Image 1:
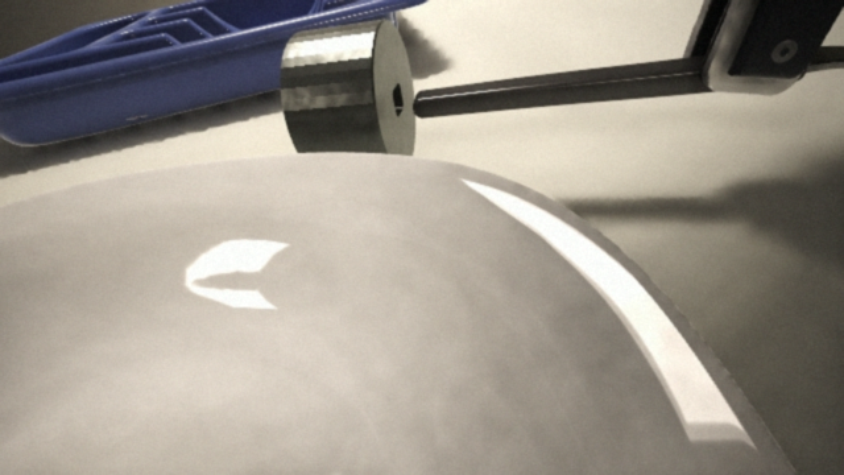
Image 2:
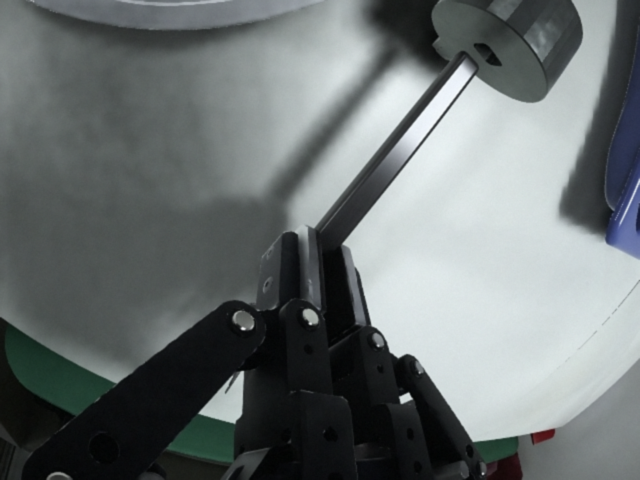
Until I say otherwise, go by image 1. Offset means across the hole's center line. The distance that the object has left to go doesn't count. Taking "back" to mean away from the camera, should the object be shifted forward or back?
back
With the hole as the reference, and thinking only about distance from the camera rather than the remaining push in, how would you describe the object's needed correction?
Further from the camera
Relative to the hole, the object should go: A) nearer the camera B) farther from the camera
B
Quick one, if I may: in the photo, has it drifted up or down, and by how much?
Down, 2.2 mm
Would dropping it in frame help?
No
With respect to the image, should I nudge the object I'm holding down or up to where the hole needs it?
up
